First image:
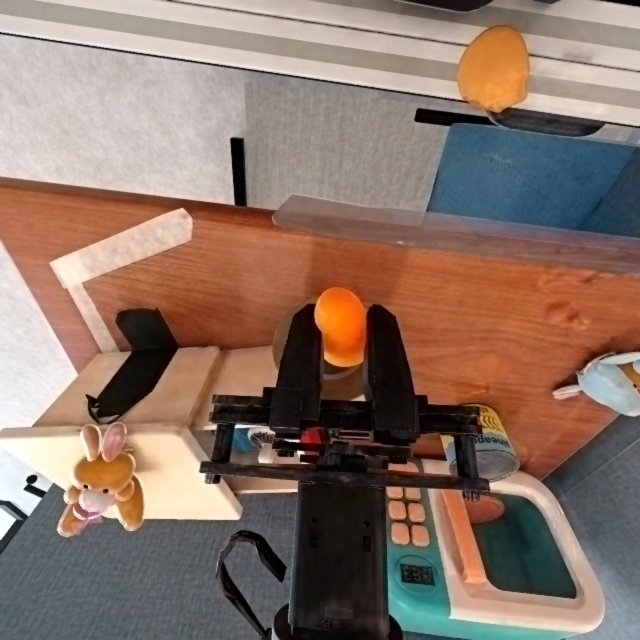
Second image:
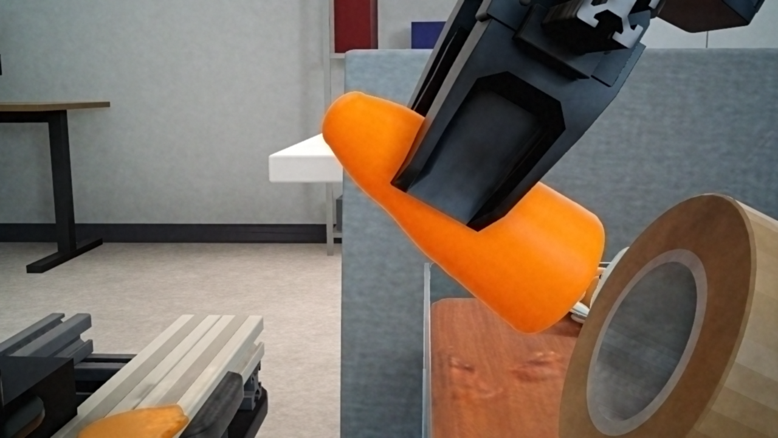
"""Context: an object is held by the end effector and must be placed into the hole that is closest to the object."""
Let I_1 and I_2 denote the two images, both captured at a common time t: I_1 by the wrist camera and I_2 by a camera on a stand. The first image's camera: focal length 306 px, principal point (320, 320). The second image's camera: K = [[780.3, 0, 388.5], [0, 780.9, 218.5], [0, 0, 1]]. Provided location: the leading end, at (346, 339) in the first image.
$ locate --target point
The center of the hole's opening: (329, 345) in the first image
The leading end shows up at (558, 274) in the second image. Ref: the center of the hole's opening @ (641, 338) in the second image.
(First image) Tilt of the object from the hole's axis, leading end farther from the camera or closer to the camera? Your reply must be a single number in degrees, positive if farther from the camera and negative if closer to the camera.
9

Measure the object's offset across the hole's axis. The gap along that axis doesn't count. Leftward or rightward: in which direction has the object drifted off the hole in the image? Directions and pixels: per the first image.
Rightward

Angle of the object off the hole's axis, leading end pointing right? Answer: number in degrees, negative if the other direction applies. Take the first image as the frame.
8

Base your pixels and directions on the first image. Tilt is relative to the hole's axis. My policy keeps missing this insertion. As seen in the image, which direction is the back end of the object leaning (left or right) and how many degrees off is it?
Left, 8 degrees

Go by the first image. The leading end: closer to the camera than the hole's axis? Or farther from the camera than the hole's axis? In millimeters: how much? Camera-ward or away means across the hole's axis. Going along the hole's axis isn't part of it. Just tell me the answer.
Closer, 3.2 mm

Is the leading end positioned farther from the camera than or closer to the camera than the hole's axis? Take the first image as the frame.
Closer
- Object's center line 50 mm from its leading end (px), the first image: (335, 305)
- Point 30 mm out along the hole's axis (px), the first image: (331, 323)
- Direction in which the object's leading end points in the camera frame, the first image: [0.16, 0.32, 0.93]
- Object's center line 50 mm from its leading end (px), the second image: (371, 153)
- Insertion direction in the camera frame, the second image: [0.90, 0.43, 0.09]
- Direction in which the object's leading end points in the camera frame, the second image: [0.82, 0.51, 0.26]
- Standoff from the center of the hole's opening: 20.1 mm
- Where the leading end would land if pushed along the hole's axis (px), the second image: (637, 311)
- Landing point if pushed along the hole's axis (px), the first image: (343, 352)

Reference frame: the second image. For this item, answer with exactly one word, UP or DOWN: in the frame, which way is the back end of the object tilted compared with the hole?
UP

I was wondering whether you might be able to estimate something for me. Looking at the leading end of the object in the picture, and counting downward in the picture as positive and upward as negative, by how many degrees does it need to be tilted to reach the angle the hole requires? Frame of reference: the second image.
-7°

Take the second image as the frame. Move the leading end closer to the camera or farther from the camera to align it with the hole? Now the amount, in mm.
Closer, 7.8 mm

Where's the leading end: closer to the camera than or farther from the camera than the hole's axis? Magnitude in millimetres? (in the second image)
Farther, 7.8 mm
